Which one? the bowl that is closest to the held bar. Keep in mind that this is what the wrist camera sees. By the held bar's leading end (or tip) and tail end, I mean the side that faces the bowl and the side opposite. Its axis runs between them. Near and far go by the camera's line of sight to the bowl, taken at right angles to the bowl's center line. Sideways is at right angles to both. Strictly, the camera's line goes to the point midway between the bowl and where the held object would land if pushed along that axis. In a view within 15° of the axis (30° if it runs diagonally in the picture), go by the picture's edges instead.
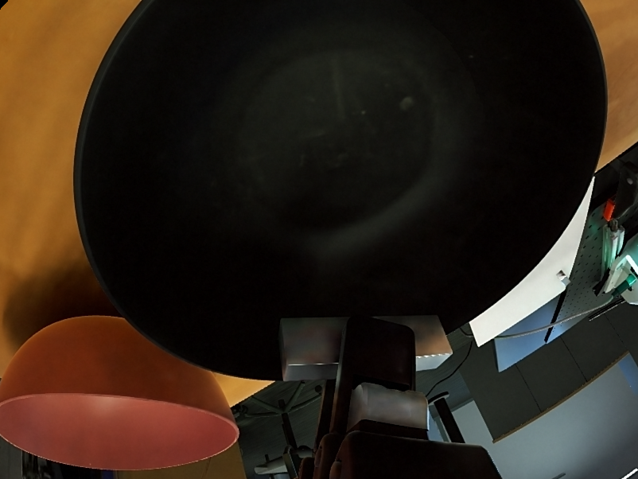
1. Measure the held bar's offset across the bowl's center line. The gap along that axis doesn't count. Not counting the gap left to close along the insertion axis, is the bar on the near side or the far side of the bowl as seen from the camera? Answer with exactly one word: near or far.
far
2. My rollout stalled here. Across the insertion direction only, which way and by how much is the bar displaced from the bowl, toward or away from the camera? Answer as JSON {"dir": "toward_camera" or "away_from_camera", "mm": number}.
{"dir": "away_from_camera", "mm": 23.9}
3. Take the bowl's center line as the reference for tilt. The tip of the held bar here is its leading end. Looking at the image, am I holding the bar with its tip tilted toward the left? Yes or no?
No
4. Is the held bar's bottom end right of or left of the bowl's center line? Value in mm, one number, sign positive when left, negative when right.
27.2
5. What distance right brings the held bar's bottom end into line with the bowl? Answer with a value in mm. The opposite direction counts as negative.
27.2
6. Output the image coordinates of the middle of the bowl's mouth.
[413, 240]
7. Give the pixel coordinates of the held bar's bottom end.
[361, 325]
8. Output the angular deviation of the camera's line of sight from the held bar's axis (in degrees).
62°
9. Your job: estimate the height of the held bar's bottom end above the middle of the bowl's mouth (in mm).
3.9 mm
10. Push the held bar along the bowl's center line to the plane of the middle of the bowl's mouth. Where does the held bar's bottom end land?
[357, 317]
